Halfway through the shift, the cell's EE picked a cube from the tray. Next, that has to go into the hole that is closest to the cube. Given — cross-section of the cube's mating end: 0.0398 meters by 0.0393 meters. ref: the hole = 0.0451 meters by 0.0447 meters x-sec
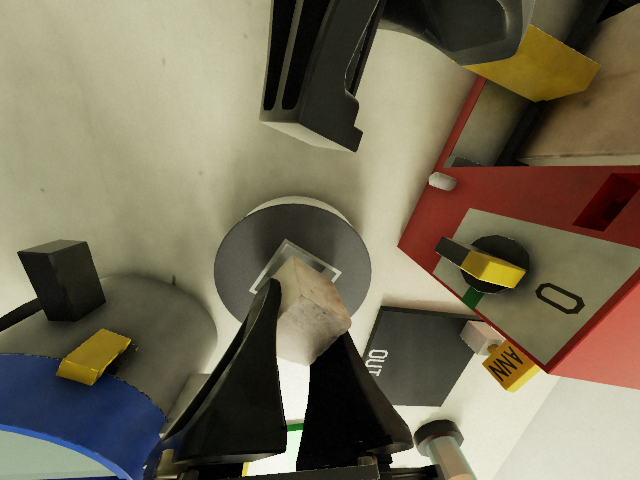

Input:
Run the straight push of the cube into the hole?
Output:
Not yet. Tilt the cube's back end 9° left and 3° to the near side, pivoting on its leading end. Turn it 8° counterclockwise, as seen from its back end. Then push it straight in.
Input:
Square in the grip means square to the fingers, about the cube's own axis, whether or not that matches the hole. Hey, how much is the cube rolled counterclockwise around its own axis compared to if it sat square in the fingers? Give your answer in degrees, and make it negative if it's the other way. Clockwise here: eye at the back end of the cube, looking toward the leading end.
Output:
-6
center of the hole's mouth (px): (295, 281)
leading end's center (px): (295, 287)
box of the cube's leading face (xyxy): [254, 253, 332, 316]
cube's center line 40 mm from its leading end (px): (303, 335)
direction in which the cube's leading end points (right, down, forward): [-0.23, -0.40, 0.89]
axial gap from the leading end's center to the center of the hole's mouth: 8 mm
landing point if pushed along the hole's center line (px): (295, 281)
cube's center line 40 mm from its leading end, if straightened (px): (291, 333)
